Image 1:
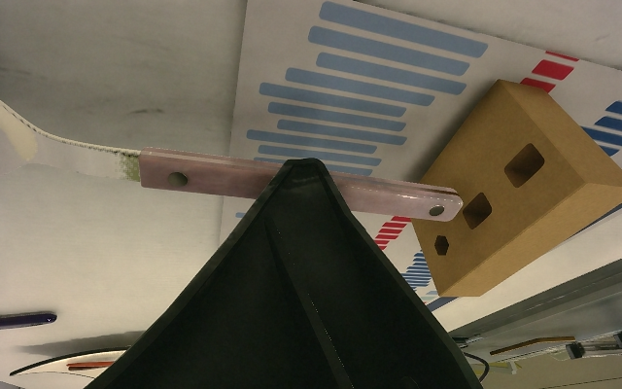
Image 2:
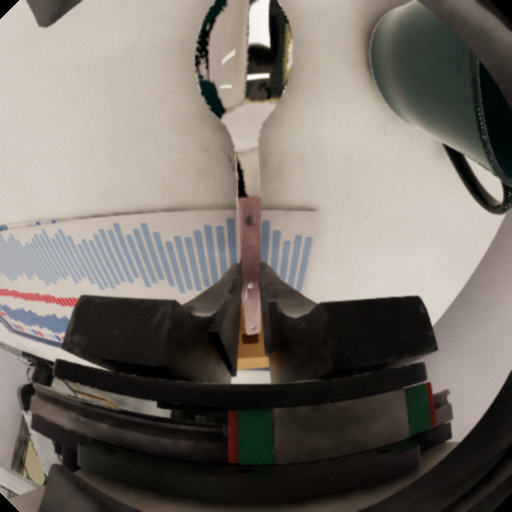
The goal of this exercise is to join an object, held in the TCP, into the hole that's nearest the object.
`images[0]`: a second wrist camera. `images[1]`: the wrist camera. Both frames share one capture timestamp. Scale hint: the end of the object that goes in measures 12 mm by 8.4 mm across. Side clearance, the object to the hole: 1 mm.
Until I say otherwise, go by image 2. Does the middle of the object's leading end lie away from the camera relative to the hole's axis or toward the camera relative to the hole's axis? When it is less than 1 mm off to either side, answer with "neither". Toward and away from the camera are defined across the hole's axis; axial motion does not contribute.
neither

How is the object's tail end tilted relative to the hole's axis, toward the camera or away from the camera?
away

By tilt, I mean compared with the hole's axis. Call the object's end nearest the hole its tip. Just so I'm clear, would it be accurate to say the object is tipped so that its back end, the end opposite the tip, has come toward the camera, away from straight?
No

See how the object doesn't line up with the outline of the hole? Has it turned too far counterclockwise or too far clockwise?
counterclockwise

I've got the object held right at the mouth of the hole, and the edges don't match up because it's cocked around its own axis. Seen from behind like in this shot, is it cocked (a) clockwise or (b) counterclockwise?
b

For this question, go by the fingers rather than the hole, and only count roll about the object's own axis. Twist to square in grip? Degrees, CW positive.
+13°

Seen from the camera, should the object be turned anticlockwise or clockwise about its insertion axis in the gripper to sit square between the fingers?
Clockwise

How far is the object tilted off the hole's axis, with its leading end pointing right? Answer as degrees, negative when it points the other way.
1
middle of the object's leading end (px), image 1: [457, 206]
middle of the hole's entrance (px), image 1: [476, 211]
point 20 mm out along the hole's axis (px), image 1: [434, 207]
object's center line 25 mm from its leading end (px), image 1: [399, 198]
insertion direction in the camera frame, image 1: [0.96, 0.08, 0.27]
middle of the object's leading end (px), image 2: [252, 331]
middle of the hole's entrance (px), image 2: [250, 338]
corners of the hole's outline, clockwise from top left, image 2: [241, 333], [258, 332], [259, 343], [242, 344]
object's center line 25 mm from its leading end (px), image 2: [251, 312]
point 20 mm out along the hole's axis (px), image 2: [250, 325]
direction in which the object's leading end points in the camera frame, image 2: [0.01, 0.79, 0.61]
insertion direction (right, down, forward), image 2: [-0.01, 0.76, 0.65]
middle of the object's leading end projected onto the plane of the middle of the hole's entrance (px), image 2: [252, 338]
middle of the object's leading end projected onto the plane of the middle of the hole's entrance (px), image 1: [479, 208]

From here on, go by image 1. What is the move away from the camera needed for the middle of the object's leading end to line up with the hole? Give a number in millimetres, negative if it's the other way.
1

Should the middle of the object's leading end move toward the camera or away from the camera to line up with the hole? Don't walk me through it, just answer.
away
